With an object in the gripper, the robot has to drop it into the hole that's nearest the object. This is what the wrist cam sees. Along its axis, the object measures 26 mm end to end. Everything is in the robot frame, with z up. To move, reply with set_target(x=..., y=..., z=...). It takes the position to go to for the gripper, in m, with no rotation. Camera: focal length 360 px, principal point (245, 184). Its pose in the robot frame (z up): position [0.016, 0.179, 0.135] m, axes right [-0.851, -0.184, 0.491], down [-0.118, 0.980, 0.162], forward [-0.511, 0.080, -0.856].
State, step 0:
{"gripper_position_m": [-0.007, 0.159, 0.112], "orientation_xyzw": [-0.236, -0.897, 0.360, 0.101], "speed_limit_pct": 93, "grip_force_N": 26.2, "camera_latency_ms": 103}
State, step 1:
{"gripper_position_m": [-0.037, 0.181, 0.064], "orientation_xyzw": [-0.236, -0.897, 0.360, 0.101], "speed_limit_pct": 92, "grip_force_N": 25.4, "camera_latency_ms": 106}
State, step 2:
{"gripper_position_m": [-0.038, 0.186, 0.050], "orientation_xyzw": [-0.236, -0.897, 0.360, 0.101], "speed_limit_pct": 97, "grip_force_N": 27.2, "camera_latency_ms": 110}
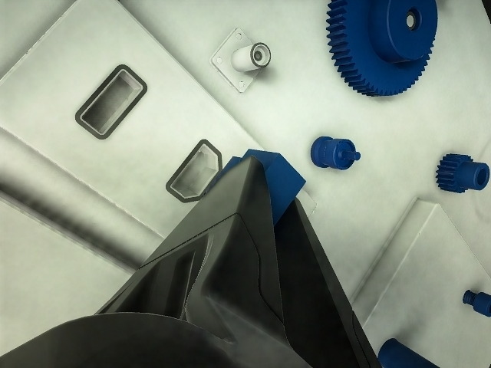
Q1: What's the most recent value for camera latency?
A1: 110 ms
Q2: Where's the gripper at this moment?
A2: [-0.038, 0.186, 0.050]
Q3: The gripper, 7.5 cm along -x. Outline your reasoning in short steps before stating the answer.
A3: Now at [-0.038, 0.186, 0.050]
Move by [-0.075, 0.000, 0.000]
x: -0.038 - 0.075 = -0.113
y: 0.186 + 0.000 = 0.186
z: 0.050 + 0.000 = 0.050
=> set_target(x=-0.113, y=0.186, z=0.050)
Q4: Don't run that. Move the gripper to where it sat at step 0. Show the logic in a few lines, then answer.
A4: Now at [-0.038, 0.186, 0.050]
Move by [0.031, -0.027, 0.062]
x: -0.038 + 0.031 = -0.007
y: 0.186 - 0.027 = 0.159
z: 0.050 + 0.062 = 0.112
=> set_target(x=-0.007, y=0.159, z=0.112)
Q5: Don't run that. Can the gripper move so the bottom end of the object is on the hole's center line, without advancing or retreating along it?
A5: set_target(x=-0.036, y=0.186, z=0.050)
